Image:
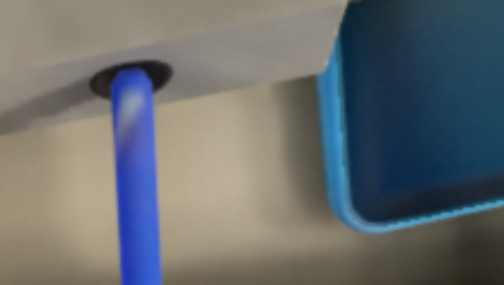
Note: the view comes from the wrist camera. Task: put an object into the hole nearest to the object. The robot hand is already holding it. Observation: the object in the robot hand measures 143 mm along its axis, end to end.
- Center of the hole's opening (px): (132, 82)
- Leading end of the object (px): (130, 72)
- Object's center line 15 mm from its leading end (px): (136, 185)
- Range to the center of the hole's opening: 11.0 cm
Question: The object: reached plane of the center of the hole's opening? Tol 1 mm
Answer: Yes
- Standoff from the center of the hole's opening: 0 mm
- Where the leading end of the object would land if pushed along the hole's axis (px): (130, 71)
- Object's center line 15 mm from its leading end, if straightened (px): (146, 183)
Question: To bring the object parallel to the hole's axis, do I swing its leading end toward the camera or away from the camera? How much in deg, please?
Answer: Away, 1 degree
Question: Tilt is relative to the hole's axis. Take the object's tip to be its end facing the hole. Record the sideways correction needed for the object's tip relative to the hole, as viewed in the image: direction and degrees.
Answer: Left, 5°
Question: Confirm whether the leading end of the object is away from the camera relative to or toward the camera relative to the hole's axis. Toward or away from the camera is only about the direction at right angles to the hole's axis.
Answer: Toward
